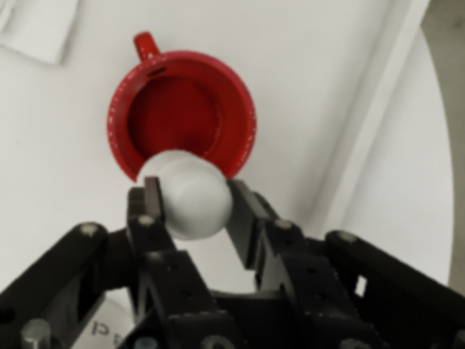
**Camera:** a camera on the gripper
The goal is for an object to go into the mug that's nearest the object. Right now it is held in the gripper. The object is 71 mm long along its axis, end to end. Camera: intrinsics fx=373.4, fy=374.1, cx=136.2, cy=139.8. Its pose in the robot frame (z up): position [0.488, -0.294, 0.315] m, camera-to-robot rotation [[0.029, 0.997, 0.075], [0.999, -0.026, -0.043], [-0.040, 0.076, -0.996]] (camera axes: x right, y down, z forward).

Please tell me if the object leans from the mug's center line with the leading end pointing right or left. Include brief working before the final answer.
Leading end at (175, 189)
50 mm back along its center line: (191, 198)
If it were straight, that would be at (182, 213)
The difference has a component of 9.4 px right
At about 2.26 px/mm, that's 9.4 / 2.26 = 4.2 mm
Its rear end leans asin(4.2 / 50) = 5° that way, so its leading end points left
Answer: left
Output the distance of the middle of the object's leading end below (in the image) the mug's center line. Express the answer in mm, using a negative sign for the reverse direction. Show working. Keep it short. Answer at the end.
Leading end at (175, 189), mug at (181, 126)
Gap along the axis ≈ 15.7 mm
Pushed straight in, it lands at (173, 184)
Its miss has a component of 58.2 px down in the image
Scale that way ≈ 1.62 px/mm
Offset = 58.2 / 1.62 = 35.9 mm
Answer: 35.9
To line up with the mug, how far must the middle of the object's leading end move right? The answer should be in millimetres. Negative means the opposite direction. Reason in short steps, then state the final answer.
Leading end at (175, 189), mug at (181, 126)
Gap along the axis ≈ 15.7 mm
Pushed straight in, it lands at (173, 184)
Its miss has a component of 7.9 px left
Scale that way ≈ 1.63 px/mm
Offset = 7.9 / 1.63 = 4.8 mm
Answer: 4.8
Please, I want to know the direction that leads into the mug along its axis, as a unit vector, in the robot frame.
[0.00, 0.00, -1.00]
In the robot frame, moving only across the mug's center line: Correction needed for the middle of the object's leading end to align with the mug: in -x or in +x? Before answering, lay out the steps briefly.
Move right ≈ 4.9 mm, along [0.03, 1.00, 0.00]
Move down in the image ≈ -36.0 mm, along [1.00, -0.03, 0.00]
x: 4.9 × 0.03 + -36.0 × 1.0 = -35.9 mm
Answer: -x
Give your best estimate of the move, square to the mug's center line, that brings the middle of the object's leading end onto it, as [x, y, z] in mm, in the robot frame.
[-35.8, 5.9, 0.0]
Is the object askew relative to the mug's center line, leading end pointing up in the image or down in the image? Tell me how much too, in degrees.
down, 7 degrees
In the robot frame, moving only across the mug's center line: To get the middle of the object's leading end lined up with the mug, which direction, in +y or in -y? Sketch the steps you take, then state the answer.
Move right ≈ 4.9 mm, along [0.03, 1.00, 0.00]
Move down in the image ≈ -36.0 mm, along [1.00, -0.03, 0.00]
y: 4.9 × 1.0 + -36.0 × -0.03 = 6.0 mm
Answer: +y
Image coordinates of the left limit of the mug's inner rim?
(114, 126)
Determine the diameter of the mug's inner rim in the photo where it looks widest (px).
136 px
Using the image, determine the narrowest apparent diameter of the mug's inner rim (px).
133 px
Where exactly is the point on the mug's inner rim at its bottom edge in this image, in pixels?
(181, 193)
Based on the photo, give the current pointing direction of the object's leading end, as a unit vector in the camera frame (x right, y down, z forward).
[-0.04, 0.05, 1.00]
